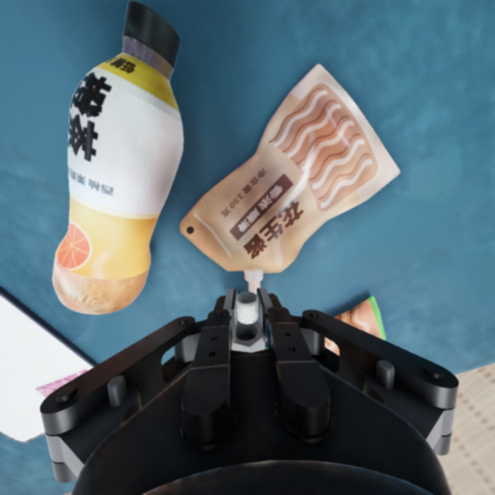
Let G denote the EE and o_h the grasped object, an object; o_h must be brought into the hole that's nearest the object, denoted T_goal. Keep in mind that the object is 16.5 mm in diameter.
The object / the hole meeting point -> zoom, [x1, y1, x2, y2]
[190, 270, 290, 370]
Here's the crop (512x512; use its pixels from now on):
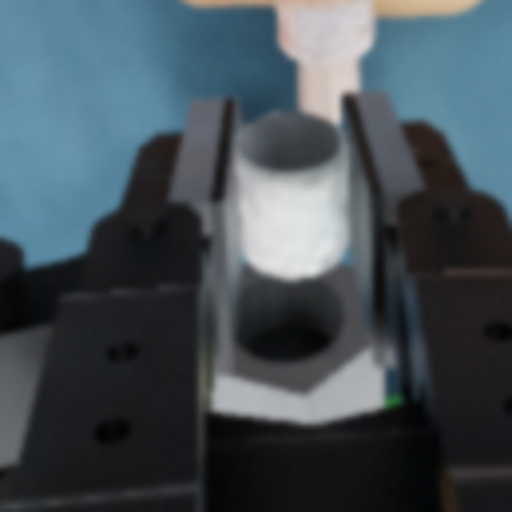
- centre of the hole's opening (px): (286, 315)
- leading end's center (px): (294, 244)
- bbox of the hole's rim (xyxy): [228, 273, 343, 362]
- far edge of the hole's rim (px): (284, 273)
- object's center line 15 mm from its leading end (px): (291, 164)
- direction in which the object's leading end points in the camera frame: [0.03, 0.92, 0.40]
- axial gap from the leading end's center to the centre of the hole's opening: 18.7 mm
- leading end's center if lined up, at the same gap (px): (280, 223)
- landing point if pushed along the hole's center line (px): (300, 337)
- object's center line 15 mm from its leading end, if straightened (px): (290, 162)

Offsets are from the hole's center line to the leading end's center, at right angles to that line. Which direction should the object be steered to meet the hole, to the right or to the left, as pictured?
It should be steered to the left.

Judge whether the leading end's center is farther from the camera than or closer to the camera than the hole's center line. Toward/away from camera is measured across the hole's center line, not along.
closer
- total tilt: 2°
